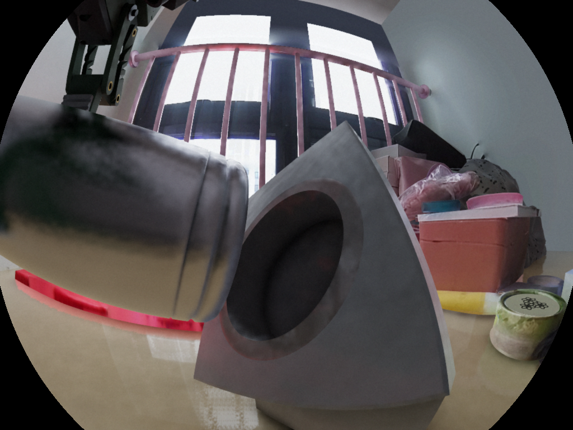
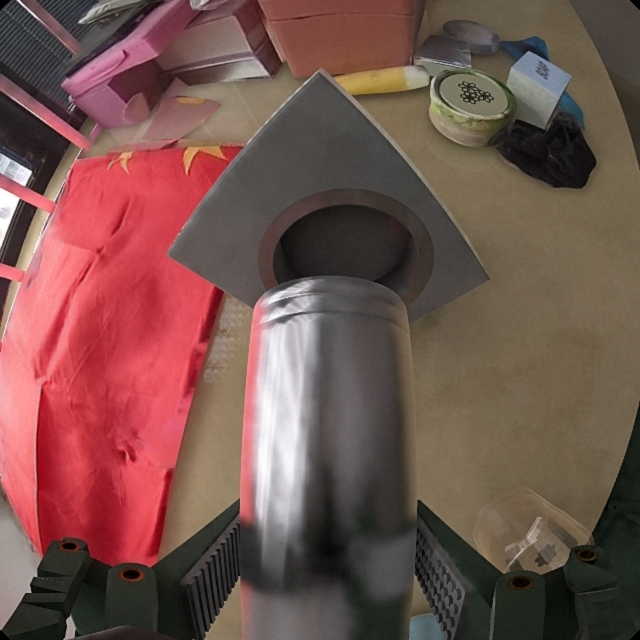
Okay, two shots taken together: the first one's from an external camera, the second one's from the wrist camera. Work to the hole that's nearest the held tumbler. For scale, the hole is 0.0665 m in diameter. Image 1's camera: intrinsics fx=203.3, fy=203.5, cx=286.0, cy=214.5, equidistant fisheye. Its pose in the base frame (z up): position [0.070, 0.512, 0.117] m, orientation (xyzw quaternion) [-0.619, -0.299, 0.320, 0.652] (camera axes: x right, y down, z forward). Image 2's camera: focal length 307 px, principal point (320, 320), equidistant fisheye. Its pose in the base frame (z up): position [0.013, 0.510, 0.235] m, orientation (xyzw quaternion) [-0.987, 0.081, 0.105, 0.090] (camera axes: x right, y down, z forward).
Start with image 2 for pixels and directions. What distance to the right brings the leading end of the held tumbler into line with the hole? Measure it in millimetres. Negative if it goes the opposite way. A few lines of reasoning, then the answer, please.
Leading end at (330, 312), hole at (346, 269)
Gap along the axis ≈ 20.2 mm
Pushed straight in, it lands at (330, 279)
Its miss has a component of 16.7 px to the left
Scale that way ≈ 2.19 px/mm
Offset = 16.7 / 2.19 = 7.6 mm
Answer: 7.6
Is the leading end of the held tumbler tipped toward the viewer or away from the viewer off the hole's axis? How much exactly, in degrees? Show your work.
If it were straight, the held tumbler would be seen about 48° from end-on
It's seen about 65° from end-on
Its tail end leans 65 - 48 = 17° away from the viewer, so its leading end points toward the viewer
Answer: toward, 17°
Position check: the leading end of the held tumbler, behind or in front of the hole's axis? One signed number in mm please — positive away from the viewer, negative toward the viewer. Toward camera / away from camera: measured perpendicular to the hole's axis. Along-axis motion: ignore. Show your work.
Image 2: leading end at (330, 312), hole at (346, 269)
Image 1: leading end at (218, 241), hole at (271, 257)
Let g be the gap along the axis, d the offset away from image 2's camera, and s the offset to the right in image 2
s ≈ -7.6 mm
In image 2 it looks 17.1 mm out along the axis: 0.64 g + 0.76 d + 0.03 s = 17.1
In image 1 it looks 5.4 mm across the axis (down is positive): 1.0 d + 0.03 s = 5.4
Solving: g = 20.4 mm, d = 5.6 mm
Answer: 5.6
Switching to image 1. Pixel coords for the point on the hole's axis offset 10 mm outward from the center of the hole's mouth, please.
(252, 246)
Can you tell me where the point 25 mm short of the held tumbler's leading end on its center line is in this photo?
(156, 225)
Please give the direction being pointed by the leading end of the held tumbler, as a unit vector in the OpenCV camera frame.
[0.82, 0.27, 0.50]
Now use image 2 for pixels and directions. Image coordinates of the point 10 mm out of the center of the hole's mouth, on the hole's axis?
(347, 285)
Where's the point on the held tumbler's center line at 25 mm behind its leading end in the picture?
(330, 370)
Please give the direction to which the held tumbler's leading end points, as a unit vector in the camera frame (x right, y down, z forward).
[0.02, -0.92, 0.40]
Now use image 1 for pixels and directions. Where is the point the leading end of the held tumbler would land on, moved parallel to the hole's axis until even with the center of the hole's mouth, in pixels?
(257, 263)
